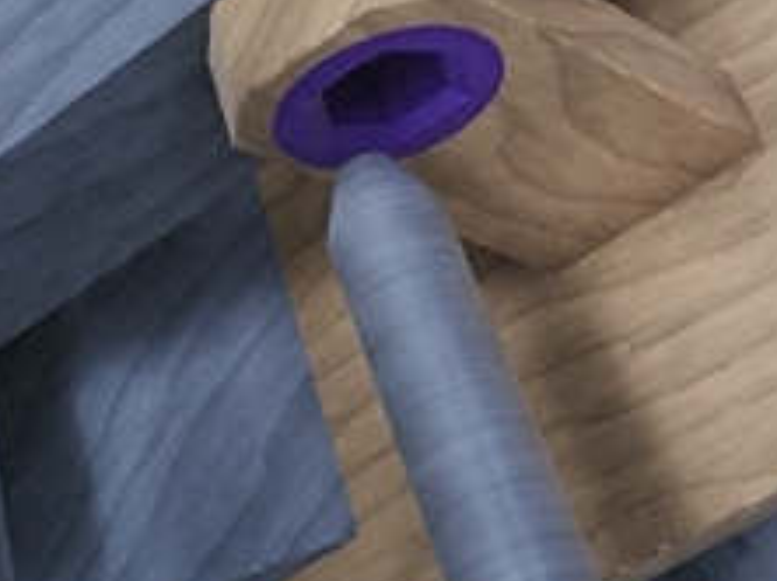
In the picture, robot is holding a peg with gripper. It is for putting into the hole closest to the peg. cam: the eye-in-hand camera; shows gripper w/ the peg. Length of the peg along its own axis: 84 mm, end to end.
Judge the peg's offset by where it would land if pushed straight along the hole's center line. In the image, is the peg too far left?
Yes
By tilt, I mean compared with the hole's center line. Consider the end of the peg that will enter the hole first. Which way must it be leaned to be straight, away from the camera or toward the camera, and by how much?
Toward the camera, 9°
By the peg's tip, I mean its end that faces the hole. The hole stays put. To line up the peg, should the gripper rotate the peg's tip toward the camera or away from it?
Rotate the tip 9° toward the camera.
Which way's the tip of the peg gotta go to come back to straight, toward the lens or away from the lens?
Toward
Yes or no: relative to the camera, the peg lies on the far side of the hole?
No
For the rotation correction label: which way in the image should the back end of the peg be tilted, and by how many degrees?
Left, 2°
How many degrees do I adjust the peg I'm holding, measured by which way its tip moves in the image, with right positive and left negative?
2°
